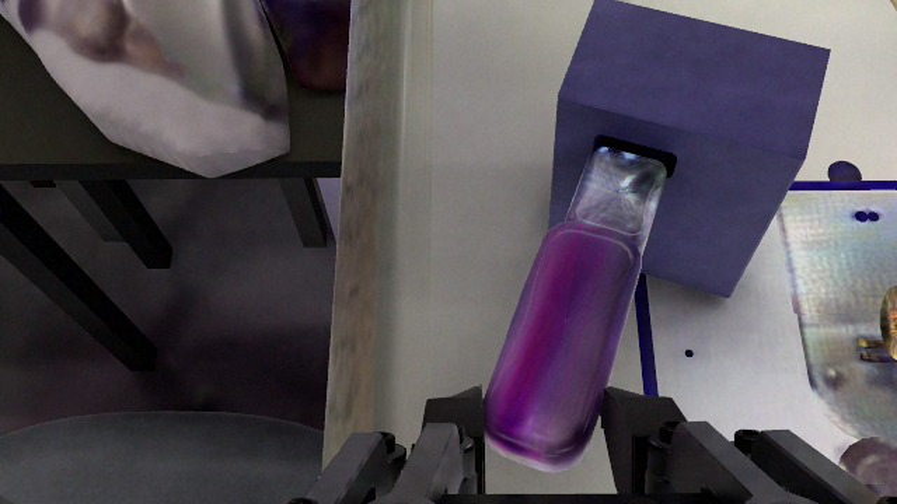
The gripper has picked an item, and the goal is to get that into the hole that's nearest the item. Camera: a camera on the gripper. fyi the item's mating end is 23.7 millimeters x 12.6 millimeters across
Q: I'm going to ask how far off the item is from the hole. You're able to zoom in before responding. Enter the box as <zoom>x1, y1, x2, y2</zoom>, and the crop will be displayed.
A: <zoom>440, 80, 810, 450</zoom>
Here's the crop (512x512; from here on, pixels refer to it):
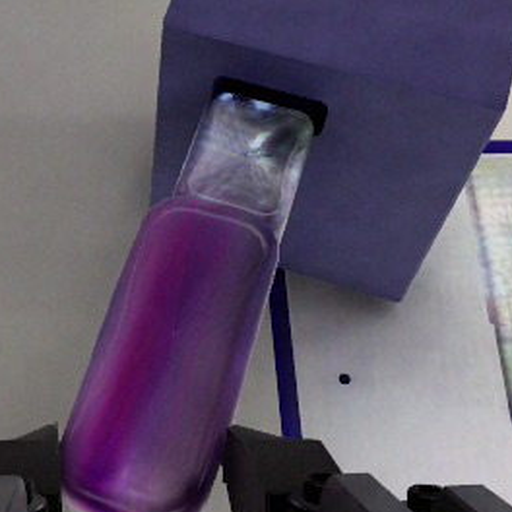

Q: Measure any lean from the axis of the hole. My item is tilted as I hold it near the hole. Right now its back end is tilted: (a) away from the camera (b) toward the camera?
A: b

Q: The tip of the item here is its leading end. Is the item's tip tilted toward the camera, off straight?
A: No.

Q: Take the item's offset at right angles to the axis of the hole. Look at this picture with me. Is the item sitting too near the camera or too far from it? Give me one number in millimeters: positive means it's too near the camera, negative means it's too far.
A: -1.7 mm
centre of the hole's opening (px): (267, 106)
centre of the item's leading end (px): (261, 115)
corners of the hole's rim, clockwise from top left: (214, 73), (330, 104), (319, 139), (209, 109)
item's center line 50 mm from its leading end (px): (199, 300)
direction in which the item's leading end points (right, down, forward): [0.35, -0.78, 0.51]
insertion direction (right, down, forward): [0.35, -0.85, 0.40]
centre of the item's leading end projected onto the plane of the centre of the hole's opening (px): (263, 109)
